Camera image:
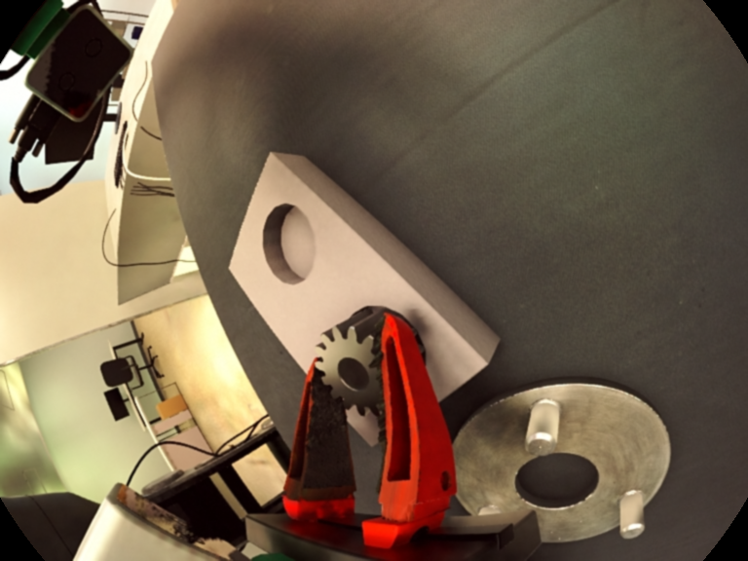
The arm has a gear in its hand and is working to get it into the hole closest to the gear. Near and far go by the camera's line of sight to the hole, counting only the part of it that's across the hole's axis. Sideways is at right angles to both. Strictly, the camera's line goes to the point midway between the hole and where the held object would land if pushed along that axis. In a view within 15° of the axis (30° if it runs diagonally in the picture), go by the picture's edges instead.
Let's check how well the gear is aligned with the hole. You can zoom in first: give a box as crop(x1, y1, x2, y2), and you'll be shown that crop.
crop(320, 270, 510, 460)
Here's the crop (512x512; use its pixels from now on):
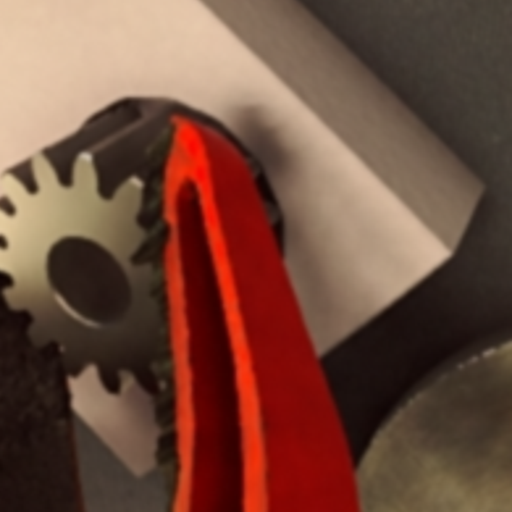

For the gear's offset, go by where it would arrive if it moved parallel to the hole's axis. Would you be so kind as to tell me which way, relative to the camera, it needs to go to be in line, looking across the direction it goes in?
Away from the camera

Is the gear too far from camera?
No

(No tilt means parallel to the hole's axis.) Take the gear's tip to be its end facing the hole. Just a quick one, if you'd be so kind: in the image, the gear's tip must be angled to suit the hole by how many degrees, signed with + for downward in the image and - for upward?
+2°

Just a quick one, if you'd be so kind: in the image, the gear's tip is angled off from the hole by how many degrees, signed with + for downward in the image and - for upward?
-2°

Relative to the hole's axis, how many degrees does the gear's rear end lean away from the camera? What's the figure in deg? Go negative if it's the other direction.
-1
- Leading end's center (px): (170, 217)
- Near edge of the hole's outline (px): (253, 154)
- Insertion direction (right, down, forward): [0.54, -0.20, 0.81]
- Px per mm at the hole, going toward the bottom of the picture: 5.6
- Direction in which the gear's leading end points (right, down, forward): [0.52, -0.22, 0.83]

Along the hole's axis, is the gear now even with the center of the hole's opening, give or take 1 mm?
Yes
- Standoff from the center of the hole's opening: 0.9 mm
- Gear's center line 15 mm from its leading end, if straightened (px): (121, 252)
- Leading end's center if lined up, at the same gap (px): (163, 222)
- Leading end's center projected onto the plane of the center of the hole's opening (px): (173, 215)
